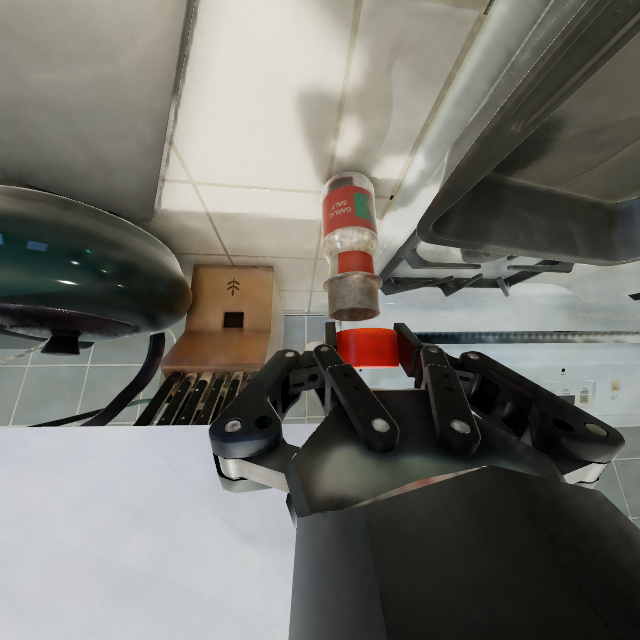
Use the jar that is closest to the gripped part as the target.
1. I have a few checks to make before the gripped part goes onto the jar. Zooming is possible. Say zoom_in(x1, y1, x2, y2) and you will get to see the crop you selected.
zoom_in(300, 270, 440, 410)
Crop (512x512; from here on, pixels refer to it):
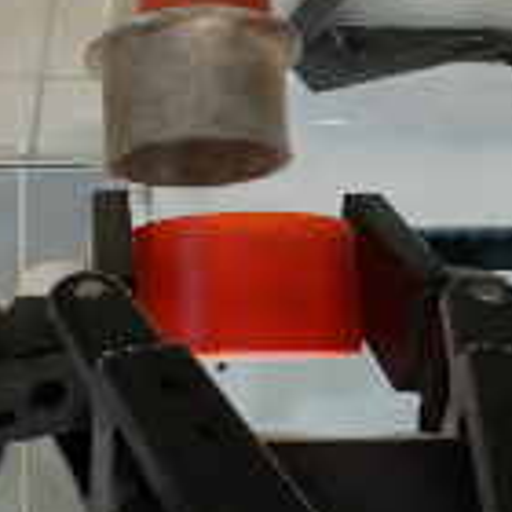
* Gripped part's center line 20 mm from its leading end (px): [241, 338]
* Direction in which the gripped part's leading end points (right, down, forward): [-0.01, -0.97, 0.24]
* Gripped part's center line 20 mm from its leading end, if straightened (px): [243, 338]

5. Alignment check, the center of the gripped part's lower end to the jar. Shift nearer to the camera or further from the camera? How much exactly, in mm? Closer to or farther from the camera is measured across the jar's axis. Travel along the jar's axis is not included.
Hard to tell from this view: probably between 6 mm nearer and 5 mm further. I'd look again from closer, or from another side.

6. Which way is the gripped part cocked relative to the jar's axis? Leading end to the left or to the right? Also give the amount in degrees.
Right, 1°
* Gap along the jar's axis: 15 mm
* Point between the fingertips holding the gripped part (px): [228, 230]
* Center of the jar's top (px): [197, 165]
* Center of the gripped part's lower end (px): [236, 232]
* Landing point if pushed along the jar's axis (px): [231, 158]

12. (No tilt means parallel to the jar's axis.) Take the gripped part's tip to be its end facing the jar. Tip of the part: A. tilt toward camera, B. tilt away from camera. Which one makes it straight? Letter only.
B
